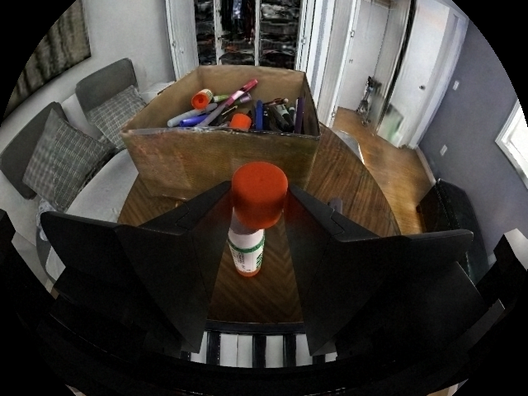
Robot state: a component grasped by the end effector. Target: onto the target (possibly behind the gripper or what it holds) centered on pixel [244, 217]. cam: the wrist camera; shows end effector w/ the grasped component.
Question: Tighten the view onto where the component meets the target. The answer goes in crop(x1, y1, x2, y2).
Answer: crop(200, 150, 320, 270)
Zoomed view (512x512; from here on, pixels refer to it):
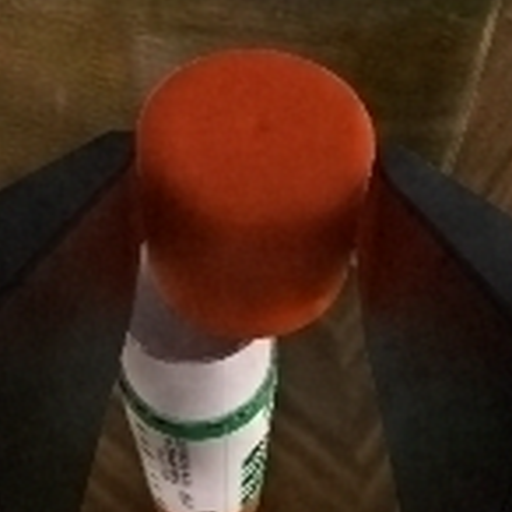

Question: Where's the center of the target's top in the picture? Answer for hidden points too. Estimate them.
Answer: [191, 287]

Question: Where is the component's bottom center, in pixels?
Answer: [248, 249]

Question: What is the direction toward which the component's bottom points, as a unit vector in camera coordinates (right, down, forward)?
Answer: [-0.06, 0.60, 0.80]

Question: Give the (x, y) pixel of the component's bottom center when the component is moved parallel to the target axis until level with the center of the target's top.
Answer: [246, 281]

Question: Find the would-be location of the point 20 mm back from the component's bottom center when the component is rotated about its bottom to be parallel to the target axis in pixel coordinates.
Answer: [253, 146]

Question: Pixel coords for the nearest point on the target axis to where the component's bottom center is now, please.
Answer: [189, 255]

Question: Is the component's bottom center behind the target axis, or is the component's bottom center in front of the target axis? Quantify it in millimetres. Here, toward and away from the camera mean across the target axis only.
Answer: Behind, 0.9 mm

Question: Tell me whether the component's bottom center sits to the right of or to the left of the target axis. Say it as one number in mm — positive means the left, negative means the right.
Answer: -7.4

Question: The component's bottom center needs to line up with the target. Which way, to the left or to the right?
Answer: Left

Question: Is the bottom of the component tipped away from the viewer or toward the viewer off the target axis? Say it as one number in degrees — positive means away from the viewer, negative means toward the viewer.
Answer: -0.4
